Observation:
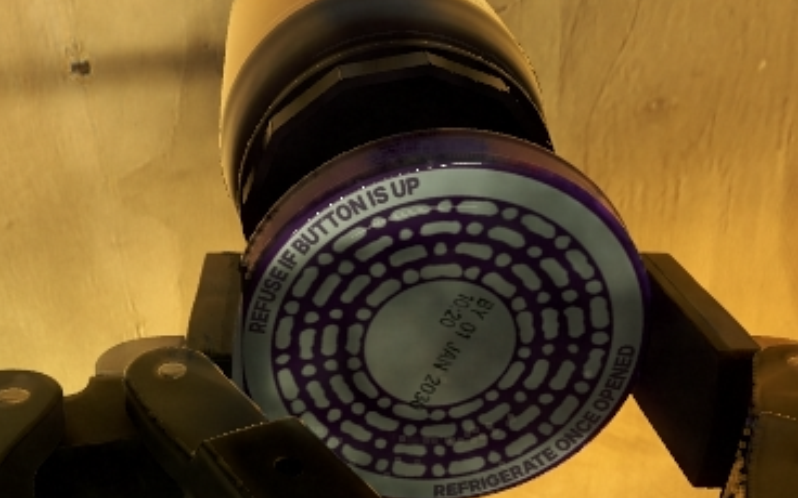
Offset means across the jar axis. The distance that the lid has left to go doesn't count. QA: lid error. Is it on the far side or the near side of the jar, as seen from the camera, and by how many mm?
Far side, 4.9 mm
